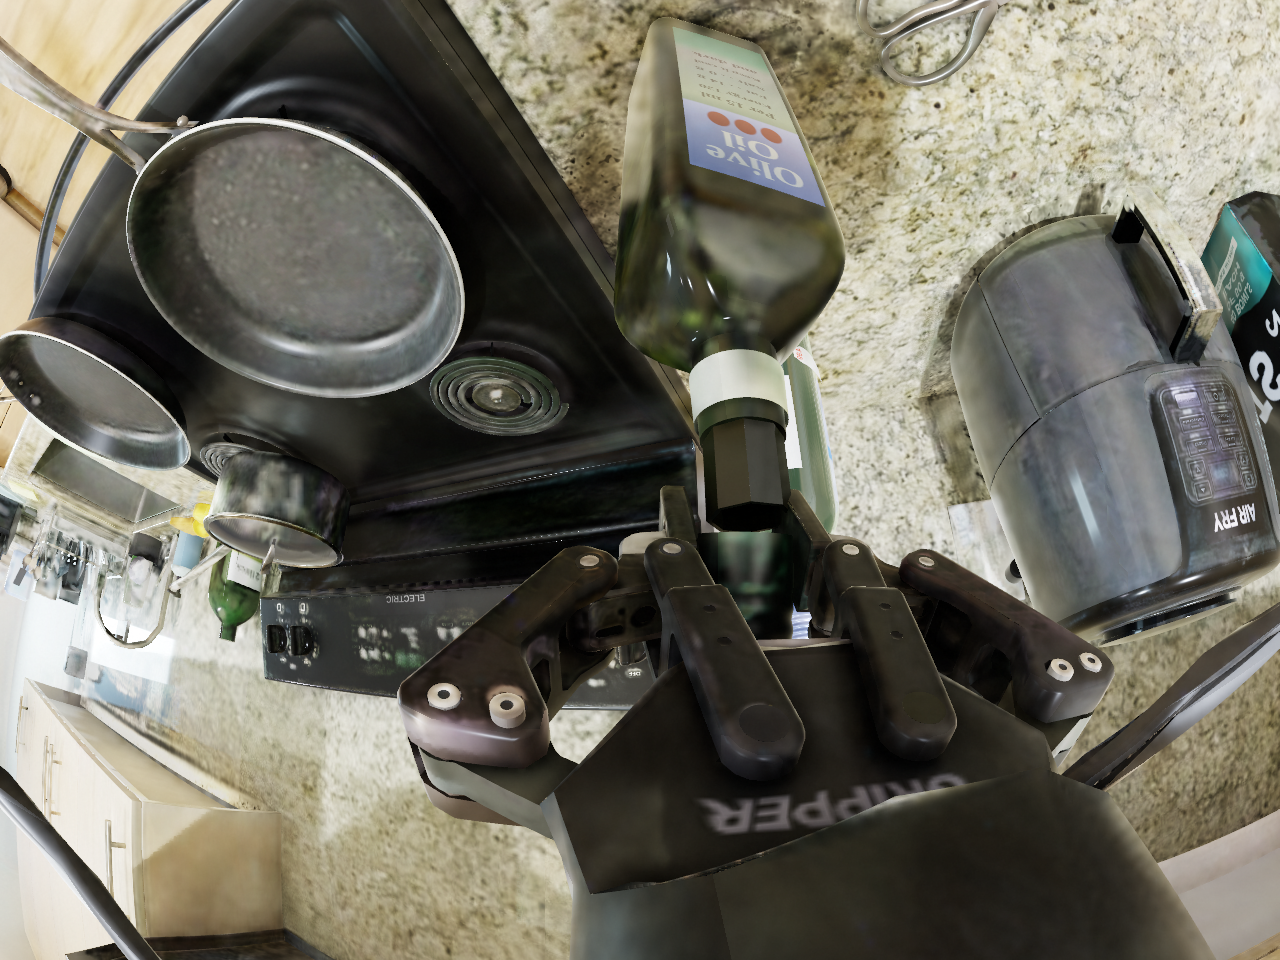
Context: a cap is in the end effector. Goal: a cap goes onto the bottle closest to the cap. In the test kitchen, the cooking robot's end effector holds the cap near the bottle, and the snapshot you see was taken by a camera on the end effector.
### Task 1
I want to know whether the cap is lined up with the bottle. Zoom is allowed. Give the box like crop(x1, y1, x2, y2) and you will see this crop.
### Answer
crop(600, 440, 820, 660)
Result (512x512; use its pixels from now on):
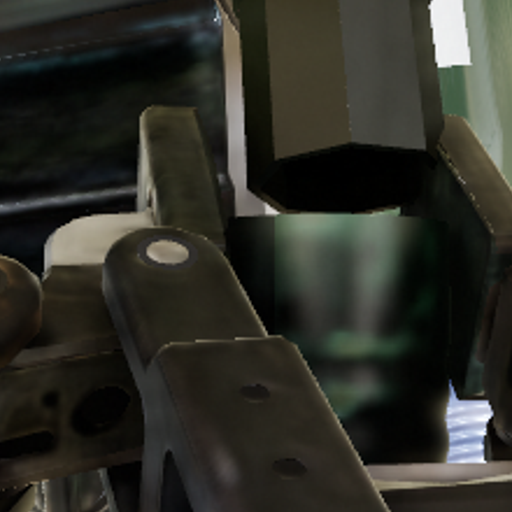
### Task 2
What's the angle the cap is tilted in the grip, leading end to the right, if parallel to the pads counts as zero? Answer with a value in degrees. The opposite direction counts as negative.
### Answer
0
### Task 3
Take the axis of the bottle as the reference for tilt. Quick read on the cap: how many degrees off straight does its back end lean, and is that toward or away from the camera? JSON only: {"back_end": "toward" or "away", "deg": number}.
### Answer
{"back_end": "away", "deg": 14}
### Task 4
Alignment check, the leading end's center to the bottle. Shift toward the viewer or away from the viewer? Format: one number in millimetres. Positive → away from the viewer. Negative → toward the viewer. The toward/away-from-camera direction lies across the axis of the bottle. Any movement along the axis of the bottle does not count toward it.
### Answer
3.8
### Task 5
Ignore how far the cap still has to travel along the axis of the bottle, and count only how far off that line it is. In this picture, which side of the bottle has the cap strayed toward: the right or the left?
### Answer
It has strayed toward the left.
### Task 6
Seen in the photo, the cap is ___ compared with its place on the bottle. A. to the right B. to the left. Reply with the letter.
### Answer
B
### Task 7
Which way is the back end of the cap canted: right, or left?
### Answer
It's canted left.
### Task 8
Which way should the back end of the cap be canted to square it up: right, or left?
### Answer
It should be canted right.
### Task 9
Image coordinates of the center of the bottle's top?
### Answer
(348, 183)
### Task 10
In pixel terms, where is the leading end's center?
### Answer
(322, 226)
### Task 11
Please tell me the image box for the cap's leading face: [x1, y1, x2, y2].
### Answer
[195, 212, 449, 237]
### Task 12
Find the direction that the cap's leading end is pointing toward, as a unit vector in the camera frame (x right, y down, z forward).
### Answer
[0.03, -0.98, 0.20]
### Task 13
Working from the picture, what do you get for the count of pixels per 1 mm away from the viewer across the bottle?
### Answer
3.0
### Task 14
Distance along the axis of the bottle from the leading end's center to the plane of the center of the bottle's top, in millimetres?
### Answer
6.8 mm
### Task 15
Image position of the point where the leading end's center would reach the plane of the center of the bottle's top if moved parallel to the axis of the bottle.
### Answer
(319, 174)
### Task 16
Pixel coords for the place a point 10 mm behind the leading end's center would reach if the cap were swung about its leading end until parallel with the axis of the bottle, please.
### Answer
(327, 306)
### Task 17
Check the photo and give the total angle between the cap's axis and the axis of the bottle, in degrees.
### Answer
15
